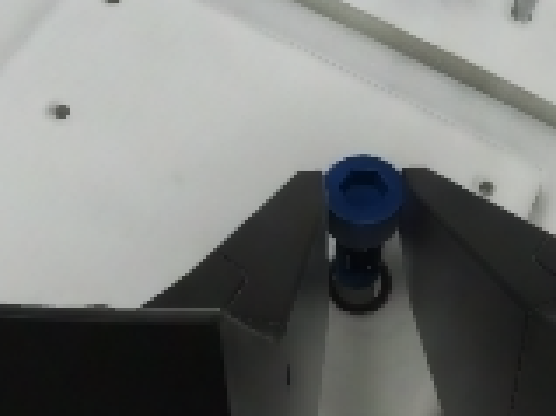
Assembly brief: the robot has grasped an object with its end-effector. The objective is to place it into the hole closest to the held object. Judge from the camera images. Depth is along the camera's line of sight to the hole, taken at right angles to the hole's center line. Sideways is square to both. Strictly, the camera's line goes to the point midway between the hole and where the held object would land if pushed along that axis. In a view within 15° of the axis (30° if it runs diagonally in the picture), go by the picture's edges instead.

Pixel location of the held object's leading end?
[356, 270]
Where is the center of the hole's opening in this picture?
[357, 281]
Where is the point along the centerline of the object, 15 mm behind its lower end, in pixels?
[360, 230]
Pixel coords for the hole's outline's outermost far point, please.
[368, 260]
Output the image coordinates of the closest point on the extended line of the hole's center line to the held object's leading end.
[358, 279]
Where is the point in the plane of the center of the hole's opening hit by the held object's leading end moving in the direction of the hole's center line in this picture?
[355, 272]
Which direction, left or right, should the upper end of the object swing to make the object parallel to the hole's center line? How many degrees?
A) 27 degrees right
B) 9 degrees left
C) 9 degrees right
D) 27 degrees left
C
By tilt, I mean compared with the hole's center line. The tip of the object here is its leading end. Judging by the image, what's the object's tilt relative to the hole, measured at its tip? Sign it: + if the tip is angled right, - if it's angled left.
9°
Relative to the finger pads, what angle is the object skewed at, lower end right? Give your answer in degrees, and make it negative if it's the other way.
0
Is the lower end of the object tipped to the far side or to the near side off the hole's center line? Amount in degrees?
7 degrees to the near side
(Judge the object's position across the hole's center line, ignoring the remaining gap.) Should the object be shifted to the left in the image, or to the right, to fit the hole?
It should be shifted to the right.
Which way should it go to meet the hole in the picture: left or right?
Right
